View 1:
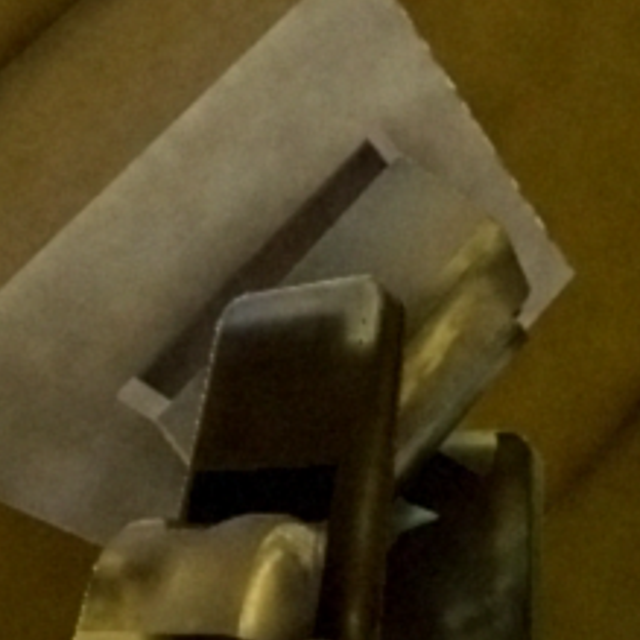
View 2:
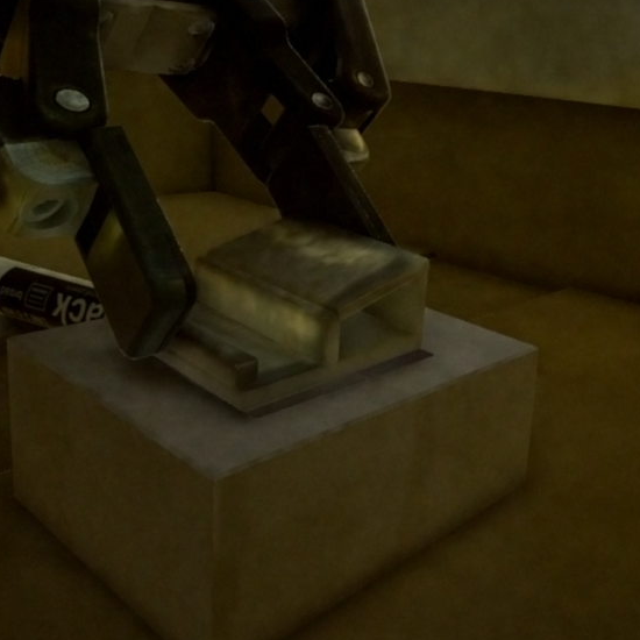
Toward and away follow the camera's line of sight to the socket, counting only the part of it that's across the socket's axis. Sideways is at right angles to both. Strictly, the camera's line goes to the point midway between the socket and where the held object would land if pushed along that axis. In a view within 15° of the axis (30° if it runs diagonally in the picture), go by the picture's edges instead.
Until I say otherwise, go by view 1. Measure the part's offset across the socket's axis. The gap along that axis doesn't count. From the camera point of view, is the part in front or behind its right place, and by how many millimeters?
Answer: Behind, 2.7 mm
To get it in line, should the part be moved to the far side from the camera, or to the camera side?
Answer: To the camera side, 2.7 mm.
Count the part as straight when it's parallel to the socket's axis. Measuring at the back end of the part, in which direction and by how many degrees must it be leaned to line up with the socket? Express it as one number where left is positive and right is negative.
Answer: +2°
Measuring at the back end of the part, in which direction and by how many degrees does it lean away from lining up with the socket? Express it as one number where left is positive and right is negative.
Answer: -2°
